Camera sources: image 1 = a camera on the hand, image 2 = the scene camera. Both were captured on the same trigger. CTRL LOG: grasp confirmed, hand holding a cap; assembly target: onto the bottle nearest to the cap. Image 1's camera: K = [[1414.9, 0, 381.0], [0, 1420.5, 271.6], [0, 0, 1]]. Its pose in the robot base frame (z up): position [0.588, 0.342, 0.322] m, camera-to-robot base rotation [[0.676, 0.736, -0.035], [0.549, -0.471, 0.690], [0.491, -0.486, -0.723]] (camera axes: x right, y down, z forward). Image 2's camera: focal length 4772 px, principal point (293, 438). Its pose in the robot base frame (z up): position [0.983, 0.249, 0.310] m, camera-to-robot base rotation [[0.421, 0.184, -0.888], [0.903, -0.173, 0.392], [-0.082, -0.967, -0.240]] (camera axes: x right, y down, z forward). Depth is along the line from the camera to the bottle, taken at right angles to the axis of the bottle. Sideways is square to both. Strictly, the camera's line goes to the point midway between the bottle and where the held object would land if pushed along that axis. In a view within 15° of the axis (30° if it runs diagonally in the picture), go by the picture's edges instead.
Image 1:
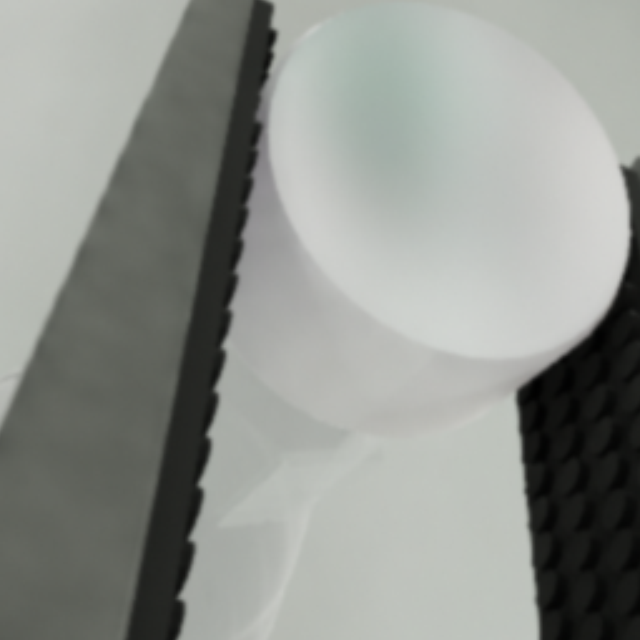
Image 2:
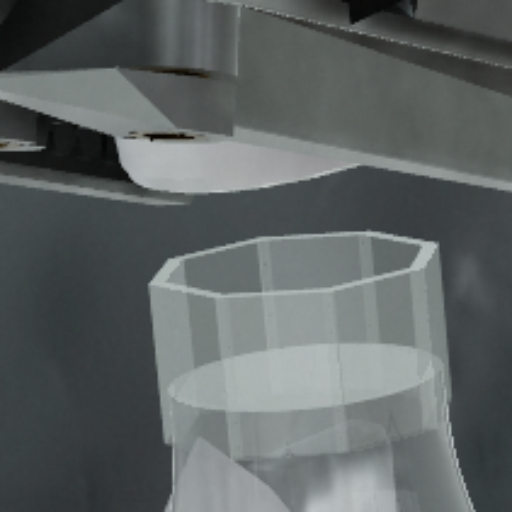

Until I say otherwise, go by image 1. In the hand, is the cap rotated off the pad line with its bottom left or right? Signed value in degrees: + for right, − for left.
0
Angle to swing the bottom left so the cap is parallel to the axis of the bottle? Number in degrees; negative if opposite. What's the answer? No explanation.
+1
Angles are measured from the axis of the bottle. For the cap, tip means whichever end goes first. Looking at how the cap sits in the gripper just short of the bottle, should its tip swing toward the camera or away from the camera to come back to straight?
Its tip should swing 8° toward the camera.
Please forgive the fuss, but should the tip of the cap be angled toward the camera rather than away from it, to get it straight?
Yes
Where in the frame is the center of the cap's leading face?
(366, 269)
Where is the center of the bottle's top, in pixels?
(301, 336)
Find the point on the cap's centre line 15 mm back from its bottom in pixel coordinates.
(439, 191)
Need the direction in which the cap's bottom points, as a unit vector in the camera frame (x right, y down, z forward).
[-0.41, 0.42, 0.81]
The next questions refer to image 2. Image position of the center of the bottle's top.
(292, 262)
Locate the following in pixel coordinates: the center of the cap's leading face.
(299, 144)
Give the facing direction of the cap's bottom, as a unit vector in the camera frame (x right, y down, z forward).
[0.21, 0.94, 0.28]
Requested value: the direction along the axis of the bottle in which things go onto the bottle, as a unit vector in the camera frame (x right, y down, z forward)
[0.08, 0.97, 0.24]
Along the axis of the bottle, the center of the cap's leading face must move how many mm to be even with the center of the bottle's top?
11 mm
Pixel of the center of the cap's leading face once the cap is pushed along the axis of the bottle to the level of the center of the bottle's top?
(308, 259)
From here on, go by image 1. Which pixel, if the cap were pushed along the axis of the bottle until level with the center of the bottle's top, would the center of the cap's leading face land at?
(311, 325)
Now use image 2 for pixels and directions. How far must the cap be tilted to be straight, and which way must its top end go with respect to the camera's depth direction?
3 degrees, top end away from the camera
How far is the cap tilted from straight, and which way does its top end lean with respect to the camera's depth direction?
3 degrees, top end toward the camera
